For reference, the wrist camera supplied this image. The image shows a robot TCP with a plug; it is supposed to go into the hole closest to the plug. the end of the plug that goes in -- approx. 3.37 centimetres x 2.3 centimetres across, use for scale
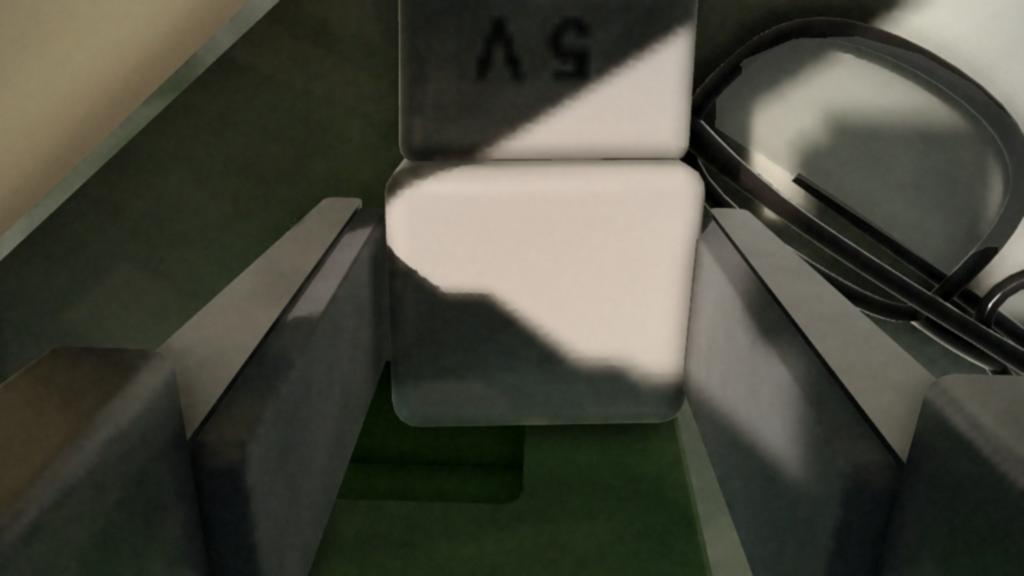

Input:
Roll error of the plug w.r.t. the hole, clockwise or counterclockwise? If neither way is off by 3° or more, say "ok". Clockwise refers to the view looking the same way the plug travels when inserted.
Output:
Counterclockwise

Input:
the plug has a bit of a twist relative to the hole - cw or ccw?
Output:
ccw

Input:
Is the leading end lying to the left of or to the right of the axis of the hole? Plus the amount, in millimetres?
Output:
Right, 19 mm

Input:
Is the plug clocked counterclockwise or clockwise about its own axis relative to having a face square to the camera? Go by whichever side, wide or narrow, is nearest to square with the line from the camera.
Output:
Counterclockwise

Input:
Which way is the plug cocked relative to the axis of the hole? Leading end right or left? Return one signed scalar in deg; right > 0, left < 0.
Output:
-1

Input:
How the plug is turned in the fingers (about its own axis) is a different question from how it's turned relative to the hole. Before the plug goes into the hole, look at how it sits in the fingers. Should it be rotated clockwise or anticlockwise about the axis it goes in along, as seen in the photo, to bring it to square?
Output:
It should be rotated clockwise.

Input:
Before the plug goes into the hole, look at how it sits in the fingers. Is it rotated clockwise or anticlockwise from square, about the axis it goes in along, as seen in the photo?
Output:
It's rotated anticlockwise from square.

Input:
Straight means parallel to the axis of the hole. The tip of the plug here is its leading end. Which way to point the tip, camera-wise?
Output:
Away from the camera.

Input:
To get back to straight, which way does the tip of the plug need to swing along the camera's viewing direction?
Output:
Away from the camera

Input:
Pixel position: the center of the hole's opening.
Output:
[381, 422]

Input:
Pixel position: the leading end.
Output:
[534, 387]

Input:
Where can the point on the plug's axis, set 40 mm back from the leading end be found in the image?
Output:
[537, 56]

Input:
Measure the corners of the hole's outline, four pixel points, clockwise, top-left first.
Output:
[271, 357], [527, 364], [522, 504], [200, 494]

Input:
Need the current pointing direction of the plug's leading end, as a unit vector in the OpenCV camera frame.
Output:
[0.00, 0.95, 0.31]

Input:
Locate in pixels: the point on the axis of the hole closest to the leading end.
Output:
[378, 398]

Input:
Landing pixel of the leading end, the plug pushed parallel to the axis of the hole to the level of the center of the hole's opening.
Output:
[534, 410]
